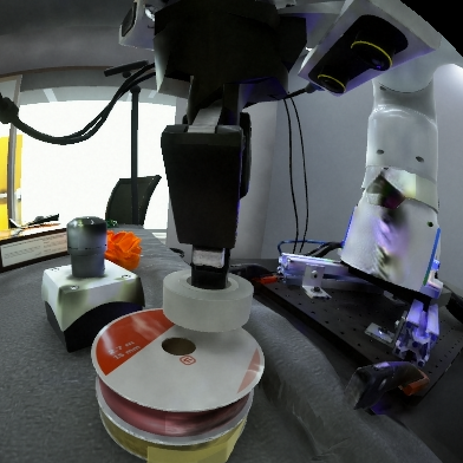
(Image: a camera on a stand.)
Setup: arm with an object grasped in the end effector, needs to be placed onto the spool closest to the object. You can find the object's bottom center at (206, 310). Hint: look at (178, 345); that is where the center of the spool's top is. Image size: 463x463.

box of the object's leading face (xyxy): [162, 293, 248, 332]
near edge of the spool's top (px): (166, 410)
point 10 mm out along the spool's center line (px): (179, 330)
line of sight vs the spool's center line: 56°
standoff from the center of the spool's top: 12.7 mm
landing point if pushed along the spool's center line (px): (204, 327)
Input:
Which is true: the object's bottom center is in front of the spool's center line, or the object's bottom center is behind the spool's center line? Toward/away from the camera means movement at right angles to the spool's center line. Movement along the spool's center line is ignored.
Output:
behind
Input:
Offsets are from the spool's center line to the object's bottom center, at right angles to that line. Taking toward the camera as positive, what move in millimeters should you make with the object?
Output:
22.7 mm
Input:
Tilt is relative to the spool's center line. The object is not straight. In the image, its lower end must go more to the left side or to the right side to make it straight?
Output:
left
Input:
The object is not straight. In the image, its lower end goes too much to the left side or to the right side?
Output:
right
